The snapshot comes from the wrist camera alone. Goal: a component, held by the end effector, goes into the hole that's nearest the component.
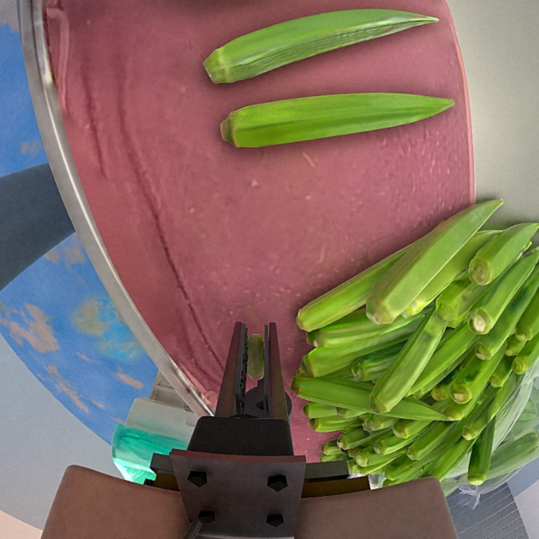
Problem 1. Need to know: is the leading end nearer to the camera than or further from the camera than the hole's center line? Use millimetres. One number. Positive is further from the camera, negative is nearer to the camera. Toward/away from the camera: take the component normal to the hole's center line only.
7.7
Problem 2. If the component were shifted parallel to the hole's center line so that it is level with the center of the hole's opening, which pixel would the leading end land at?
(258, 396)
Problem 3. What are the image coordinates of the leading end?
(256, 377)
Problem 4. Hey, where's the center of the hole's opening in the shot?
(265, 404)
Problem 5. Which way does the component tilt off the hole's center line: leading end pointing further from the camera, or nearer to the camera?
Nearer
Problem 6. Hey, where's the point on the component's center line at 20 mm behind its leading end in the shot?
(254, 352)
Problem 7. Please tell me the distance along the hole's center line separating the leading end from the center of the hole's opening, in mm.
23.0
